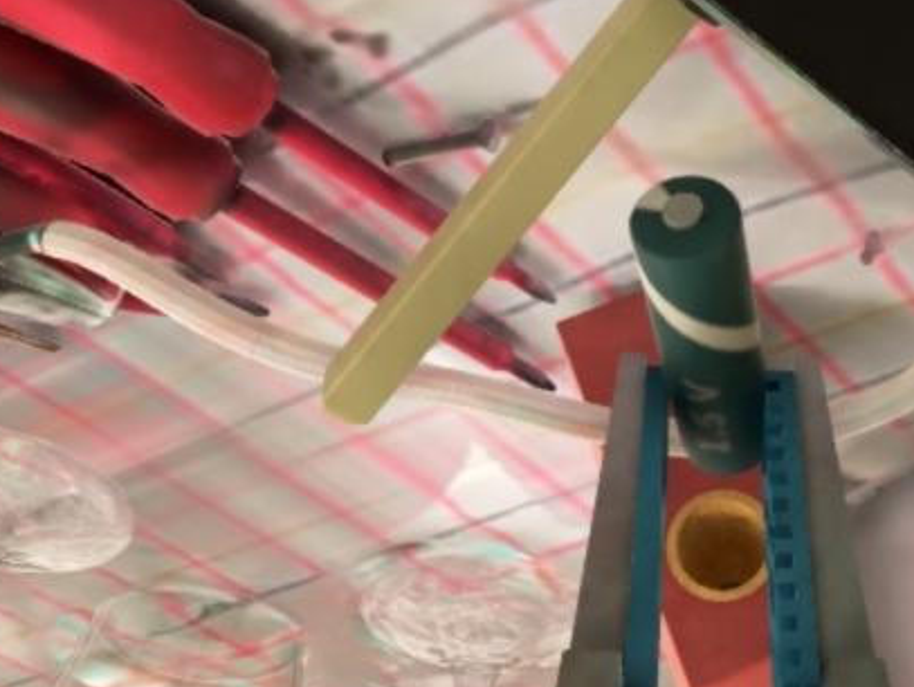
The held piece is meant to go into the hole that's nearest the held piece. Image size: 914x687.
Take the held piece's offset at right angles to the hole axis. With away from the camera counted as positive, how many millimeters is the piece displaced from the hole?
-3 mm
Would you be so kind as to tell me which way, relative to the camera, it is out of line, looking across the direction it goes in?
Toward the camera
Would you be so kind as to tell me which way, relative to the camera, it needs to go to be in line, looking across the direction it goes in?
Away from the camera
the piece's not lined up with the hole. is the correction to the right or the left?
to the left
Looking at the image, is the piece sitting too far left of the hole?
No
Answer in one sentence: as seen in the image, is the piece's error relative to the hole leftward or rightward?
Its error is rightward.
